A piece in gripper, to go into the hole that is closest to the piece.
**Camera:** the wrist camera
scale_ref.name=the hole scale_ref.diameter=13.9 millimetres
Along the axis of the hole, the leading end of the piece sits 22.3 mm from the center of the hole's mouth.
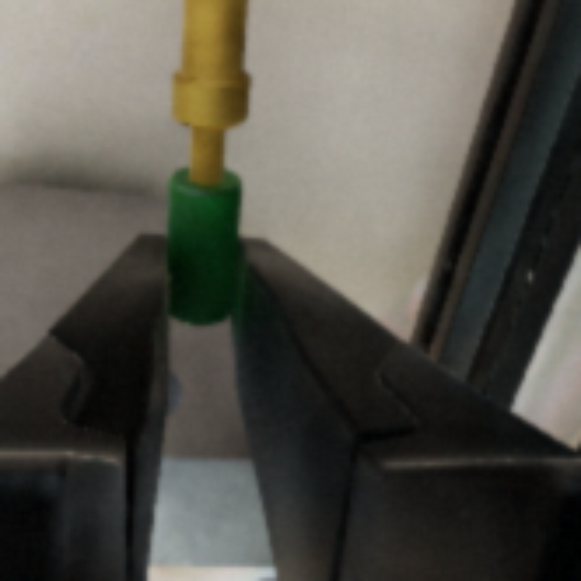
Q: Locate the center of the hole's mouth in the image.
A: (140, 387)
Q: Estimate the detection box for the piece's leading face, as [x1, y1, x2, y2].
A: [164, 291, 232, 328]
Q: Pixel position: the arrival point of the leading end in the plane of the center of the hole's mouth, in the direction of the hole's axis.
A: (167, 419)
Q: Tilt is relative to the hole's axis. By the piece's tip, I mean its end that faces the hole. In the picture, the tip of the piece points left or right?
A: right
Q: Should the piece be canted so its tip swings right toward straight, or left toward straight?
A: Left
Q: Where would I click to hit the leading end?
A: (198, 309)
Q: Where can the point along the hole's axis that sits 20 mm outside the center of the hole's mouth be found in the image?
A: (164, 290)
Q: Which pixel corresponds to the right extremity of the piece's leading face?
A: (232, 312)
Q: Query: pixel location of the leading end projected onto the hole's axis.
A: (167, 277)
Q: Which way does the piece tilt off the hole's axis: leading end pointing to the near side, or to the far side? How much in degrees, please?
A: 5 degrees to the near side
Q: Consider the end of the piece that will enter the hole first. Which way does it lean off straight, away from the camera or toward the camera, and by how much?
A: Toward the camera, 5°
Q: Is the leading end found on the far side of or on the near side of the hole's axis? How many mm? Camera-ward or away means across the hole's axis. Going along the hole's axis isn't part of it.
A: 5.3 mm to the near side
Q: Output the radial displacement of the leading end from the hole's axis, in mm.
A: 7.6
